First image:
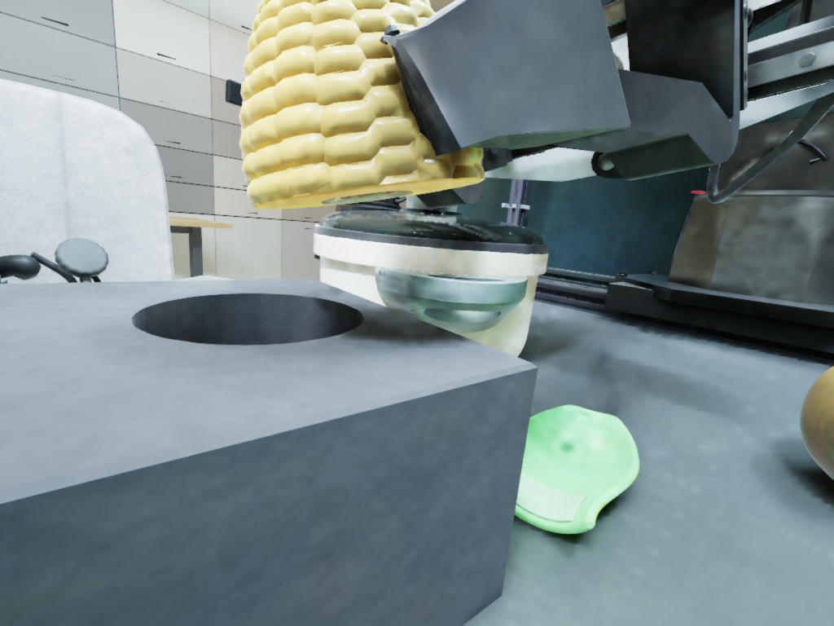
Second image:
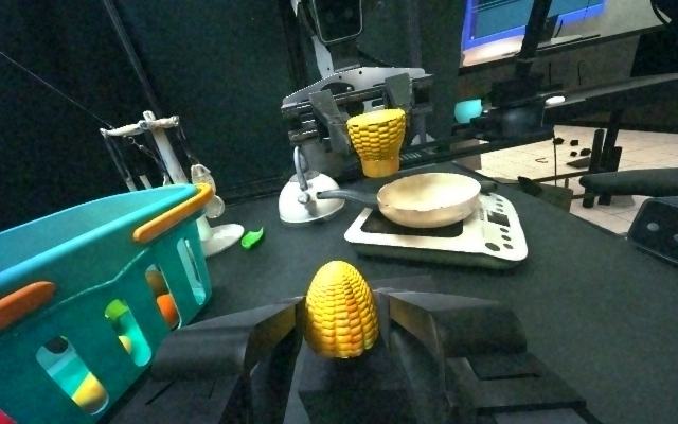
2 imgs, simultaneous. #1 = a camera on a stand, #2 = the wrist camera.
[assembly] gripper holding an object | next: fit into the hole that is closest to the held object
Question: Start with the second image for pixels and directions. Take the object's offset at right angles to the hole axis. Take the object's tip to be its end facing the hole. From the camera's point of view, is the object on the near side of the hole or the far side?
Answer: The near side.

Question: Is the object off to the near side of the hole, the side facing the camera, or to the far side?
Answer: near

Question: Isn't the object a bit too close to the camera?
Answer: Yes

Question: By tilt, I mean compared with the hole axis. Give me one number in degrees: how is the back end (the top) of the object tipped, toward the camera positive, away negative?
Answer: -8.9°

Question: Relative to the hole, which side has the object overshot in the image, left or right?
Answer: Left

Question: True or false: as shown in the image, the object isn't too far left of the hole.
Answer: False

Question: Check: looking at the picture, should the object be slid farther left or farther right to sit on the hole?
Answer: Farther right

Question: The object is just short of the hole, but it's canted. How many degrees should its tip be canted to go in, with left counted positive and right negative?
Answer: -7.8°
